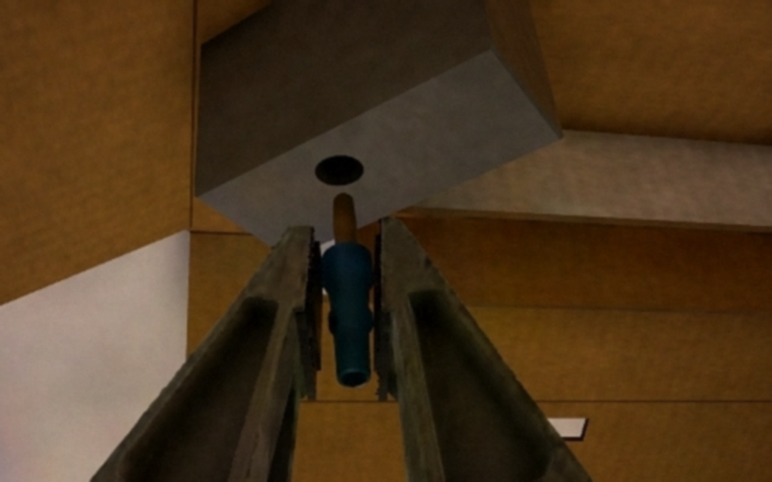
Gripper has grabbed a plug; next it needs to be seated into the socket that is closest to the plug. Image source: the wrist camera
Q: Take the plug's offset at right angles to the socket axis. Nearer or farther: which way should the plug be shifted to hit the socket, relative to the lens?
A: Farther
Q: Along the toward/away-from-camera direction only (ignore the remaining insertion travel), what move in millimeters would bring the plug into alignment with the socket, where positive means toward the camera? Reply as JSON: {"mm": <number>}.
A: {"mm": -1.8}
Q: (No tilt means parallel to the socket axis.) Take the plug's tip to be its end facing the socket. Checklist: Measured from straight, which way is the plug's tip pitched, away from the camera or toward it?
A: The tip is pitched 10° away from the camera.
